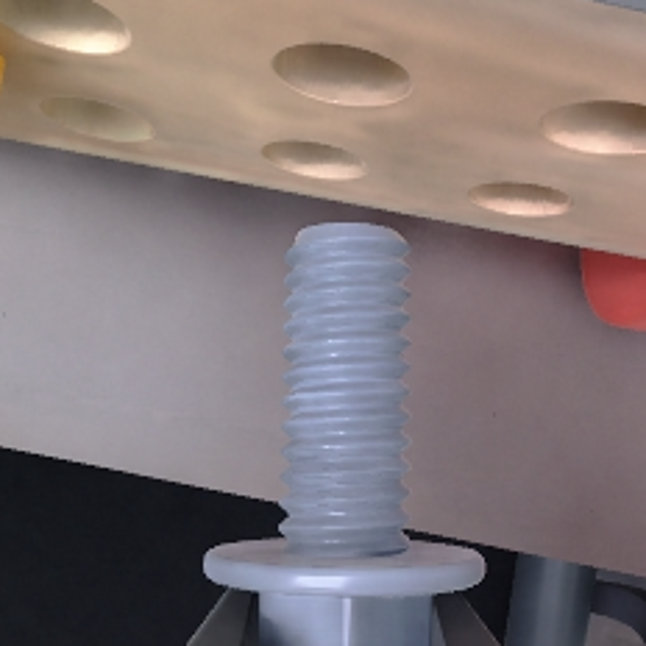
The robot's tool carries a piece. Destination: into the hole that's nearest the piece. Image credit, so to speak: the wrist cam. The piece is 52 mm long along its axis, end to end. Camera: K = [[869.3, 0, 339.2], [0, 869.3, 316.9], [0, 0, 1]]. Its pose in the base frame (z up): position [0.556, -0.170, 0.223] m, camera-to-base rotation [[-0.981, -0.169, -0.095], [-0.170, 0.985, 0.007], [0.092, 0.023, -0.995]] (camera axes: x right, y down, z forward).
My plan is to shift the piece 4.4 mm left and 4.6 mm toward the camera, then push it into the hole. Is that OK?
No. Tilt the piece's rear end 8.1 degrees left, pivoting on its leading end. Then make that move, and guide it straight in.

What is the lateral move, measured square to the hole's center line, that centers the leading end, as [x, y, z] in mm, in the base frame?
[4.7, -0.7, 4.2]

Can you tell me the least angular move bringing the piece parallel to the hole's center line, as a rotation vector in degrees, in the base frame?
[-1, 1, -8]

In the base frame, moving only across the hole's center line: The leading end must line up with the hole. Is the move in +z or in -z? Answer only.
+z

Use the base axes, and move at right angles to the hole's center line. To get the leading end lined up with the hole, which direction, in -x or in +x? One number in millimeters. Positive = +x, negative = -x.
4.7

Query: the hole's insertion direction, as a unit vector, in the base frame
[0.00, -0.99, -0.16]

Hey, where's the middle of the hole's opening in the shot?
(341, 76)

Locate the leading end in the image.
(351, 235)

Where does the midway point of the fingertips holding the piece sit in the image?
(342, 619)

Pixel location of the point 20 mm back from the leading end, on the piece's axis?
(350, 394)

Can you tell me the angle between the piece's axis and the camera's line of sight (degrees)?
75.7

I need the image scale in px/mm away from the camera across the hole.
3.4

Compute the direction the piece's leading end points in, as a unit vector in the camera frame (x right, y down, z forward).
[0.01, -0.99, 0.16]

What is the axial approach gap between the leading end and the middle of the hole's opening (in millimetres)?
18.6

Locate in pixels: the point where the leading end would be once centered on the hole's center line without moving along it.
(318, 220)

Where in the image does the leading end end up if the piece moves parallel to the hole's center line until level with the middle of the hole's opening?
(373, 96)
